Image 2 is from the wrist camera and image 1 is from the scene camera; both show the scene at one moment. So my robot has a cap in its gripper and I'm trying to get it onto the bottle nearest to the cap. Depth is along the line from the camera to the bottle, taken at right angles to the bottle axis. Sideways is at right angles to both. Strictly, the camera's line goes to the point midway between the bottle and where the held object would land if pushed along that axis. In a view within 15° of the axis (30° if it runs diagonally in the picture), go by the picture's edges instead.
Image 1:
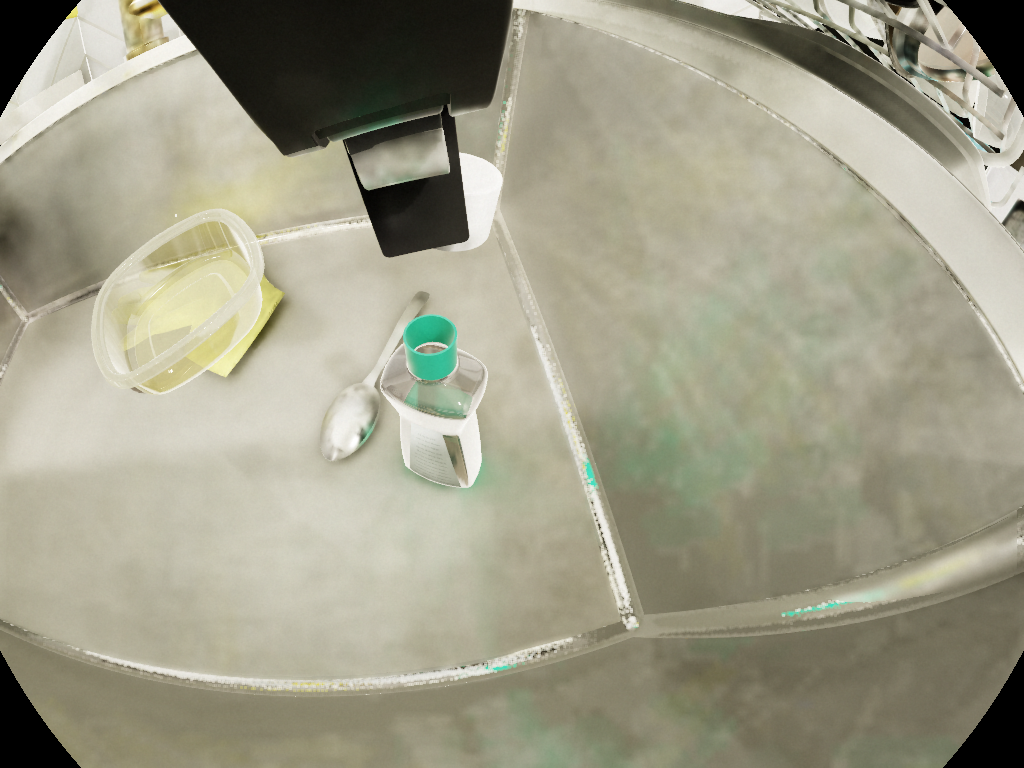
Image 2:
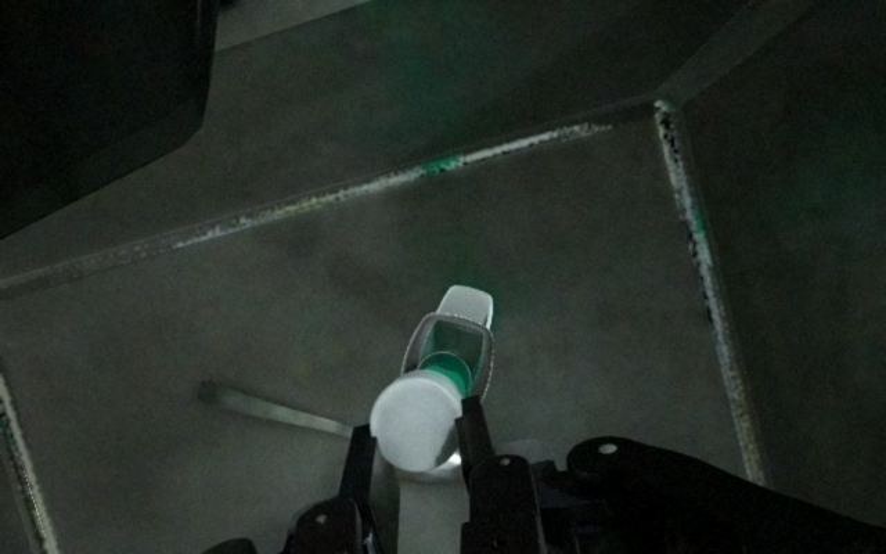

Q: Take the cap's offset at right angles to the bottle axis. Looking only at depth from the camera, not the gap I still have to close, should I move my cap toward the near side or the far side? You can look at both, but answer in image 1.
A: Toward the far side.

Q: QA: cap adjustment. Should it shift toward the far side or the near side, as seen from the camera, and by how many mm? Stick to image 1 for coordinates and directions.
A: Far side, 2.0 mm

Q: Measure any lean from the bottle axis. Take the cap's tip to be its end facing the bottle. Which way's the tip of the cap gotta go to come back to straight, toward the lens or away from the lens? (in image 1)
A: Toward

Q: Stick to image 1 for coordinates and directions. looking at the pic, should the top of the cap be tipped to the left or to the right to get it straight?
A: left

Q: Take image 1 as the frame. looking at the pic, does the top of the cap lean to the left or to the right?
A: right
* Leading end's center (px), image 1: [448, 225]
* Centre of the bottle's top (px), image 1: [429, 334]
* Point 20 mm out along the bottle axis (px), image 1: [427, 294]
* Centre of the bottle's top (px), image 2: [439, 391]
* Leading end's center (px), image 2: [423, 412]
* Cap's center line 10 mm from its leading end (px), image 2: [419, 419]
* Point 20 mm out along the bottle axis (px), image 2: [432, 408]
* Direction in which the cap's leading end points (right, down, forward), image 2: [0.08, 0.04, 1.00]
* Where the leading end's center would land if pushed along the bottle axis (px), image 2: [440, 370]
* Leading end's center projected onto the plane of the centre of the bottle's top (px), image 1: [449, 337]
